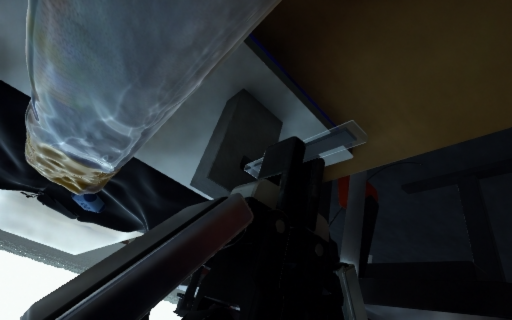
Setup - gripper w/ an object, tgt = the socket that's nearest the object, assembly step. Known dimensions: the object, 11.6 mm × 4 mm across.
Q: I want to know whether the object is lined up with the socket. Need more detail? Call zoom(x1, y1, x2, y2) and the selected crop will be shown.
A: zoom(210, 110, 310, 210)
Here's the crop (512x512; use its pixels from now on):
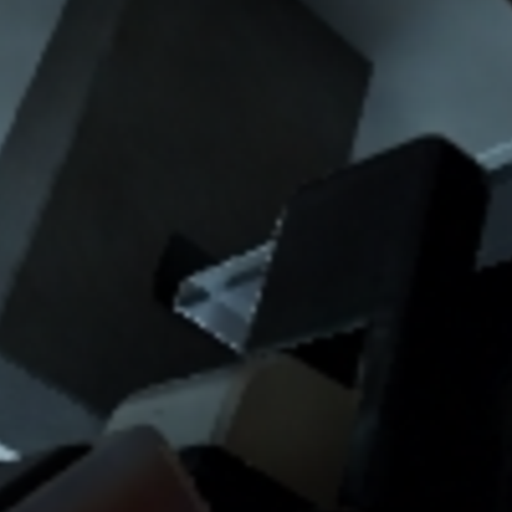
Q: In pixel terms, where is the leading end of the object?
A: [212, 319]
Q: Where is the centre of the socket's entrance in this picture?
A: [215, 299]
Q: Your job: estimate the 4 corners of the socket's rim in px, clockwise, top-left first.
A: [171, 227], [277, 303], [258, 371], [148, 295]
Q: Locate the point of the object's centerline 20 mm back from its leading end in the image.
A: [333, 273]
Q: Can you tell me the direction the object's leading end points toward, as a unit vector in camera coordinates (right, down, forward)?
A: [-0.65, 0.27, 0.71]
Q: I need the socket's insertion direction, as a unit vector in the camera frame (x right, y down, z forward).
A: [-0.65, 0.28, 0.70]
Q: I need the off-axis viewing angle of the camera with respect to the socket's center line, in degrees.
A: 44°
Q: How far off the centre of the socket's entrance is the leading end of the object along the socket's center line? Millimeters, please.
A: 0.8 mm
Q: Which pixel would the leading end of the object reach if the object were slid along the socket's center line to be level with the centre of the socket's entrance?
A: [207, 320]
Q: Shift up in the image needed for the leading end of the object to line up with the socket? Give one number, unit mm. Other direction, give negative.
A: 1.9
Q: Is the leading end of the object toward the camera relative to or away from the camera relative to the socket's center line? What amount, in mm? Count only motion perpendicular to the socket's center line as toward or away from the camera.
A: Toward, 2.4 mm
